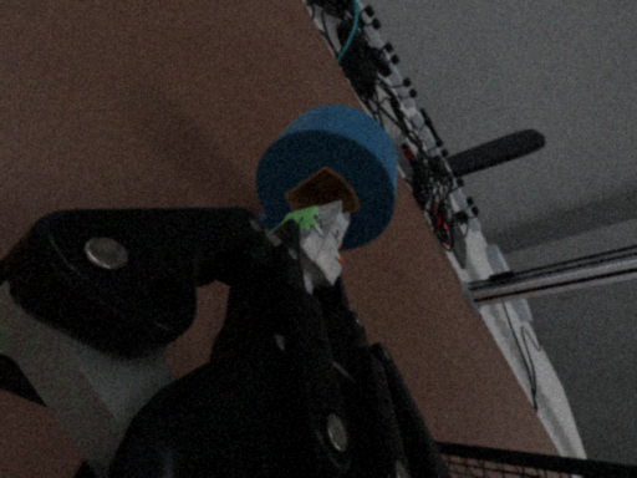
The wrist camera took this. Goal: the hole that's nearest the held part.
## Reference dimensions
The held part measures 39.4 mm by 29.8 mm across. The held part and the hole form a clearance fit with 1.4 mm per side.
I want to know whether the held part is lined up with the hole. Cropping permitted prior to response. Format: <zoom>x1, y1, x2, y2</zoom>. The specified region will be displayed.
<zoom>240, 120, 400, 280</zoom>
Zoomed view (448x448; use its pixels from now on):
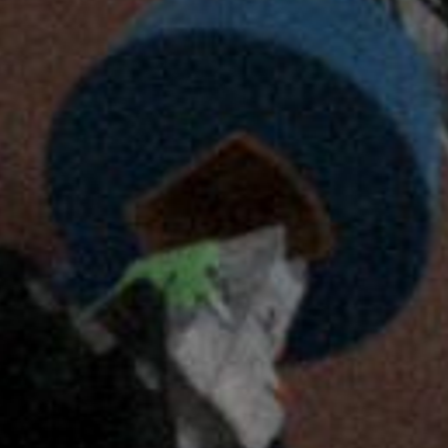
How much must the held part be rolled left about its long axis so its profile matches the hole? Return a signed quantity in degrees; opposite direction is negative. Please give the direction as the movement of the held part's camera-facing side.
+8.8
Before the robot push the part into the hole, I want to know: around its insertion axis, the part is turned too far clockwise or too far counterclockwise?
Too far clockwise
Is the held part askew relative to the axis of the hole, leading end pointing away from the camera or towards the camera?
towards
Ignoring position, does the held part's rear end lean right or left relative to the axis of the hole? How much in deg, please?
5.2° left
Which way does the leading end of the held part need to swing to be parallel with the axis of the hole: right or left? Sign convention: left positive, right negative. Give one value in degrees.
+5.2
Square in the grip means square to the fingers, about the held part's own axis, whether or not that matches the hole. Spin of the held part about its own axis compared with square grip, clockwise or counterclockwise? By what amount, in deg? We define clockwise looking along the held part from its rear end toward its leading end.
7.4° clockwise
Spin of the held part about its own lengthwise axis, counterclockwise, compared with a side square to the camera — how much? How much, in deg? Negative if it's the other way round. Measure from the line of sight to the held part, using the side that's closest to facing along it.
-36.0
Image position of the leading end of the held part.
[234, 258]
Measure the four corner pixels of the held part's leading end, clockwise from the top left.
[168, 256], [284, 223], [307, 260], [191, 288]
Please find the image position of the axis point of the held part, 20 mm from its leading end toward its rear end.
[201, 318]
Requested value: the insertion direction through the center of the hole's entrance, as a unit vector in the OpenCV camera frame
[0.25, -0.67, 0.69]
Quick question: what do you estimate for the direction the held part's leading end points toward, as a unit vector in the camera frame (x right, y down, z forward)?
[0.36, -0.70, 0.61]
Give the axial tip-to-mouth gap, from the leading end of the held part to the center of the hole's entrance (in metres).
0.0086
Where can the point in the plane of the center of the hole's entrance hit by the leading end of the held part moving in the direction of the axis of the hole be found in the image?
[242, 236]
